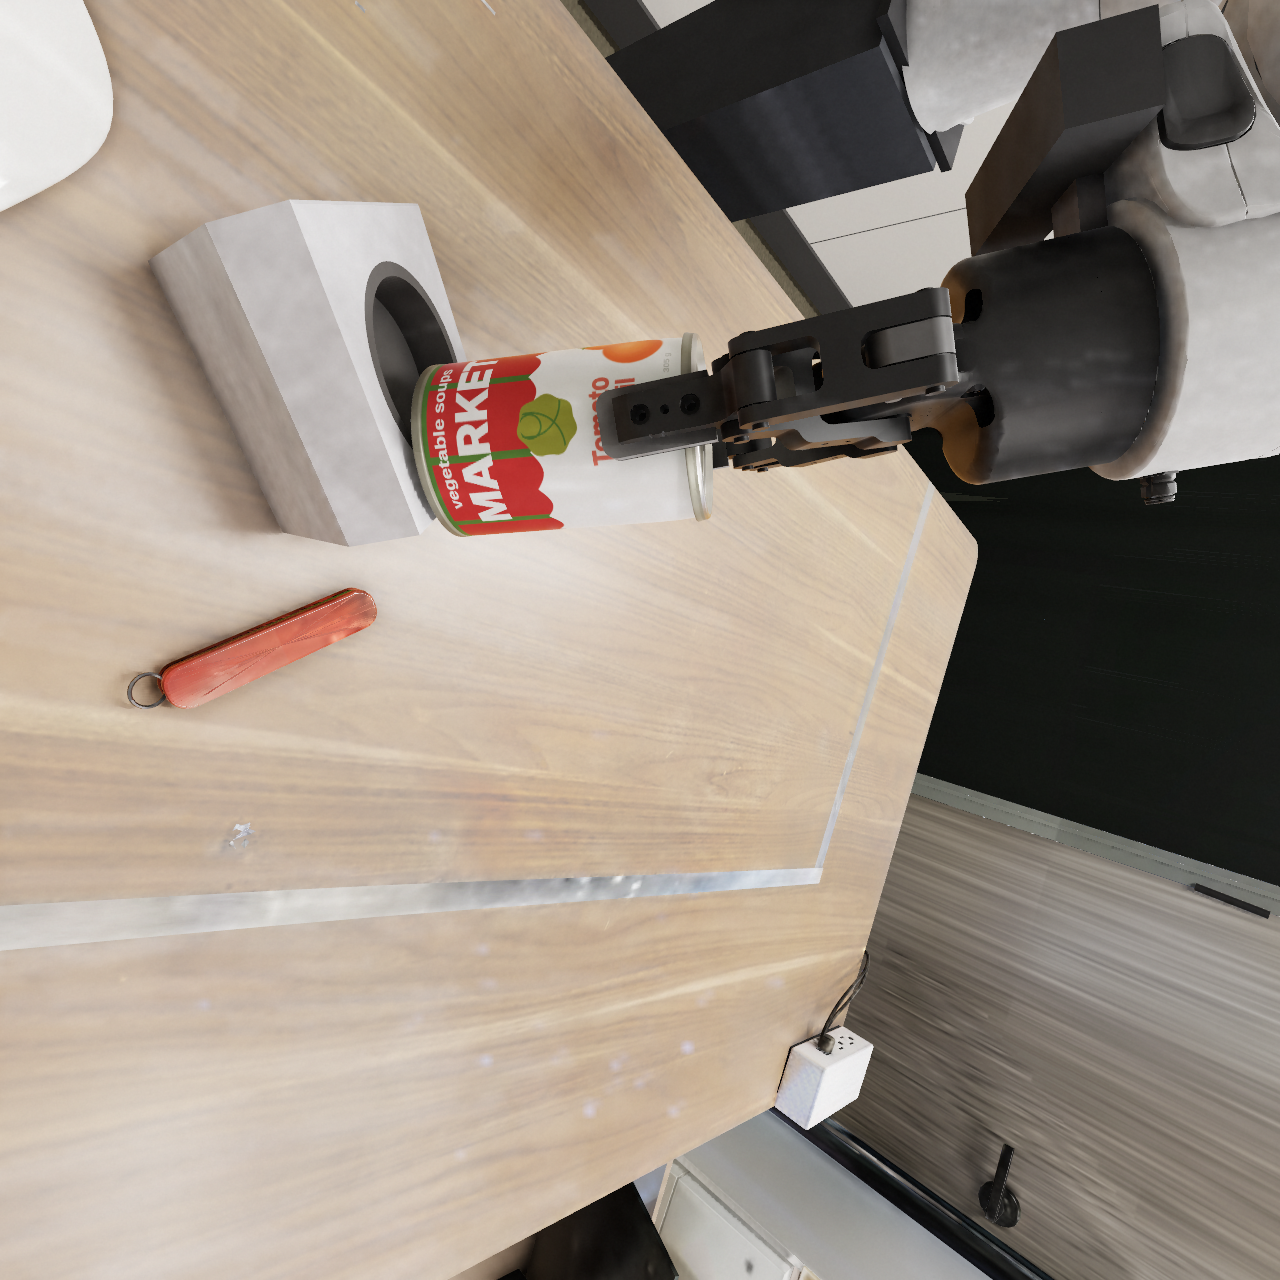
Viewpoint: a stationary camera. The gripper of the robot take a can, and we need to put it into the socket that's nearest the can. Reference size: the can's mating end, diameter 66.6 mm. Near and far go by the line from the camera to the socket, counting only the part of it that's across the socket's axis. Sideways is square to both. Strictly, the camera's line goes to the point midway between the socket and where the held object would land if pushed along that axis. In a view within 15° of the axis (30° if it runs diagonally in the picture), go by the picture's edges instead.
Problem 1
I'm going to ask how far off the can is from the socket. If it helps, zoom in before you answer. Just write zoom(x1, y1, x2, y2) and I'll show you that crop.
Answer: zoom(220, 220, 740, 740)
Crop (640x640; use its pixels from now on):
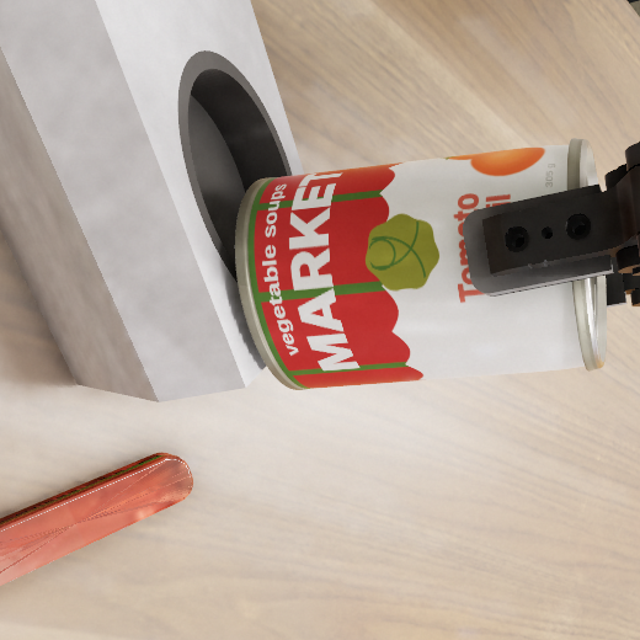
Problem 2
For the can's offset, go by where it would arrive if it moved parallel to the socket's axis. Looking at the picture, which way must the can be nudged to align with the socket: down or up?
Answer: Up
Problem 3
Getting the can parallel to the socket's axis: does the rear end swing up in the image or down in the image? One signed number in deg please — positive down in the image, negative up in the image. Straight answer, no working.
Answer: -5
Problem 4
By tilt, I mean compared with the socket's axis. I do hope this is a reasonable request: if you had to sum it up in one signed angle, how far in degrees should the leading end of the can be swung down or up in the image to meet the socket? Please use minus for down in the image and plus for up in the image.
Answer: -5°
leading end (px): [285, 287]
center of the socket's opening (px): [249, 187]
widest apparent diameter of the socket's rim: 237 px
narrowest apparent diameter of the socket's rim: 87 px
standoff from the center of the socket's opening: 5 mm
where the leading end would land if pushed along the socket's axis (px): [271, 289]
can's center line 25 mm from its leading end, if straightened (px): [357, 273]
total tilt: 5 degrees
